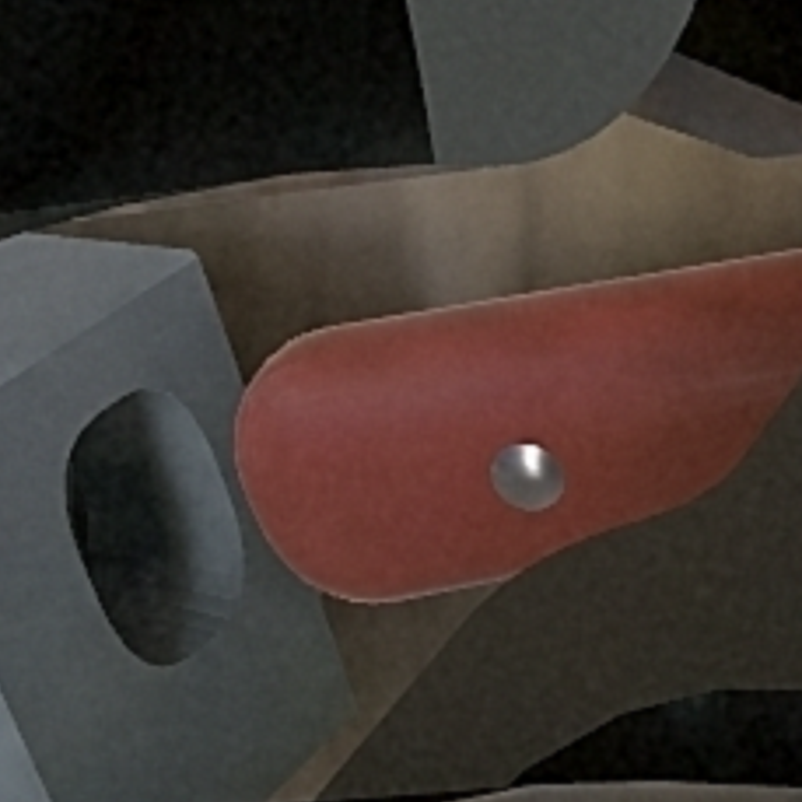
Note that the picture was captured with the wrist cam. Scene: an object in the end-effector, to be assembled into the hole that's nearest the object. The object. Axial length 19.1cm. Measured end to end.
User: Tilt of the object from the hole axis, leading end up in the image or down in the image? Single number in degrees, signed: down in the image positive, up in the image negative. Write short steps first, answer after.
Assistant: Leading end at [260, 483]
30 mm back along its center line: [730, 400]
If it were straight, that would be at [667, 560]
The difference has a component of 176.6 px up in the image
At about 18.18 px/mm, that's 176.6 / 18.18 = 9.7 mm
Its tail end leans asin(9.7 / 30) = 19° that way, so its leading end points down in the image
So: 19

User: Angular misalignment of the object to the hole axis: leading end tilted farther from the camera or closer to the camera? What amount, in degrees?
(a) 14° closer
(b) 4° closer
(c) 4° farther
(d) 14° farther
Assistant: a

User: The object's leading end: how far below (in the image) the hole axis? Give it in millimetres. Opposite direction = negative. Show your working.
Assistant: Leading end at [260, 483], hole at [158, 528]
Gap along the axis ≈ 6.9 mm
Pushed straight in, it lands at [181, 468]
Its miss has a component of 63.1 px up in the image
Scale that way ≈ 16.32 px/mm
Offset = 63.1 / 16.32 = 3.9 mm
So: -3.9

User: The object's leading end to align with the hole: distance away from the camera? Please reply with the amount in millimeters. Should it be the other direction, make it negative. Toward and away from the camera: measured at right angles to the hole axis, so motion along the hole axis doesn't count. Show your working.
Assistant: Leading end at [260, 483], hole at [158, 528]
Gap along the axis ≈ 6.9 mm
Pushed straight in, it lands at [181, 468]
Its miss has a component of 6.9 px farther from the camera
Scale that way ≈ 12.22 px/mm
Offset = 6.9 / 12.22 = 0.6 mm
So: -0.6

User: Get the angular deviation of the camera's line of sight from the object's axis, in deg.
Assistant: 61°

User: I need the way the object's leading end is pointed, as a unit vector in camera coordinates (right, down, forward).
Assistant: [-0.96, 0.18, 0.22]

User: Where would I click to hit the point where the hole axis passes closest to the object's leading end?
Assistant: [238, 545]

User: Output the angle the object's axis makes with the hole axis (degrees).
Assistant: 23°
